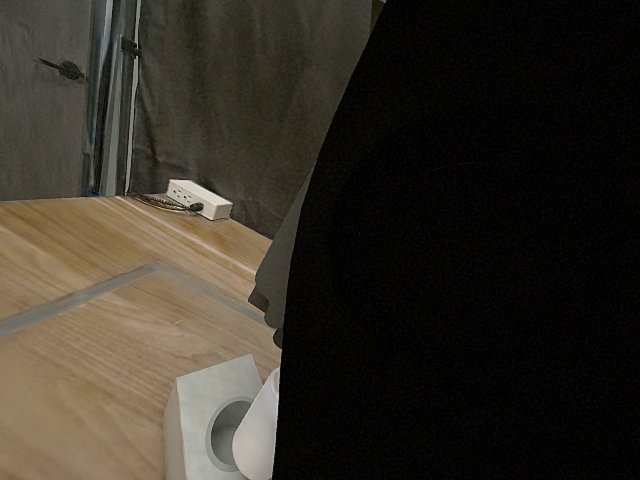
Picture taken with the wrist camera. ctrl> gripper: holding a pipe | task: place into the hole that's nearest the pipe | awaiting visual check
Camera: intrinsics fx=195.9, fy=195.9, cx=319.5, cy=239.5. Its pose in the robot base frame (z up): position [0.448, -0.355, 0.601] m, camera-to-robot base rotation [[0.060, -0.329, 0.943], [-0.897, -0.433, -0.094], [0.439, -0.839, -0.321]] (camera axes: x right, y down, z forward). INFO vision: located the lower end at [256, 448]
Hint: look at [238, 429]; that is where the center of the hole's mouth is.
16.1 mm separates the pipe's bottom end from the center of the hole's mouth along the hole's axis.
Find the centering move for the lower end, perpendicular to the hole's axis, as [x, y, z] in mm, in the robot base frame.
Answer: [13.0, 13.6, 0.0]
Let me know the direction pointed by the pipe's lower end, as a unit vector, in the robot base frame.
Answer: [-0.36, 0.11, -0.93]
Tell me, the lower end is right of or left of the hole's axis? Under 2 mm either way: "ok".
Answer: right
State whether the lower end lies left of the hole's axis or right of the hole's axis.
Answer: right
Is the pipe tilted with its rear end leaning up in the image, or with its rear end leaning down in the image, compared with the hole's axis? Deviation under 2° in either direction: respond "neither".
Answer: up
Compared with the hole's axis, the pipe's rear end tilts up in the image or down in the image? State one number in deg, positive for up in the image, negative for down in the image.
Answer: 21
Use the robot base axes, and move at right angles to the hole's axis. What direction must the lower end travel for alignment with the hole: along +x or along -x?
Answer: +x
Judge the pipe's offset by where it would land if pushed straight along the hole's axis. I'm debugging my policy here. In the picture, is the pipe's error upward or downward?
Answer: Downward
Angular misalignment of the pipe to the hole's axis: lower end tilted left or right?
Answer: left
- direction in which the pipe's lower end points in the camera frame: [-0.52, 0.85, -0.05]
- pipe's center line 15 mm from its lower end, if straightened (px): [265, 436]
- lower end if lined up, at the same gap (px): [245, 416]
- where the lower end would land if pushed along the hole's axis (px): [248, 460]
